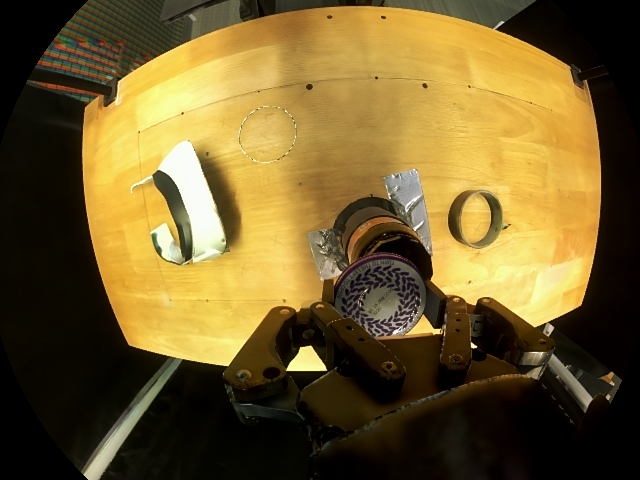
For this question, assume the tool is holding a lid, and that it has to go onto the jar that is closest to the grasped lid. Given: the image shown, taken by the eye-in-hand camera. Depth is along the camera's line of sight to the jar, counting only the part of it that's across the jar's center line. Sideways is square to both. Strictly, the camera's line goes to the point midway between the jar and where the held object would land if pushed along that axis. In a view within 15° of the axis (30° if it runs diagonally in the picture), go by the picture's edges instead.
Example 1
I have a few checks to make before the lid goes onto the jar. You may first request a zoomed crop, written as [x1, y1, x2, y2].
[240, 190, 450, 400]
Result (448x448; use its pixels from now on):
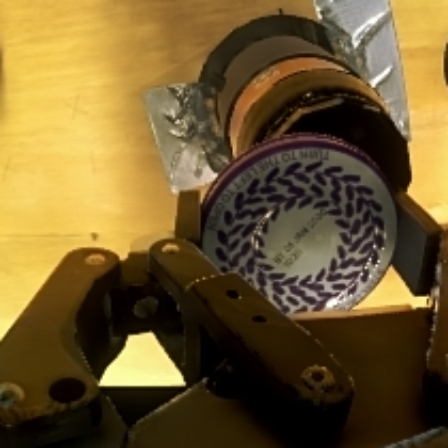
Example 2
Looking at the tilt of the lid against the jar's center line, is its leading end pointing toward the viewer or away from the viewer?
away
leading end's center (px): [297, 232]
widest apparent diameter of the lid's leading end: 203 px
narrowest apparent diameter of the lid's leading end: 177 px
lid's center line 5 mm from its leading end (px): [300, 239]
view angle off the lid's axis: 28°
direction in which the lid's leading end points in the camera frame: [0.06, -0.18, 0.98]
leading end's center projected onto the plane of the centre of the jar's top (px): [286, 203]
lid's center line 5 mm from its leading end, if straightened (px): [300, 239]
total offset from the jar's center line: 20 mm
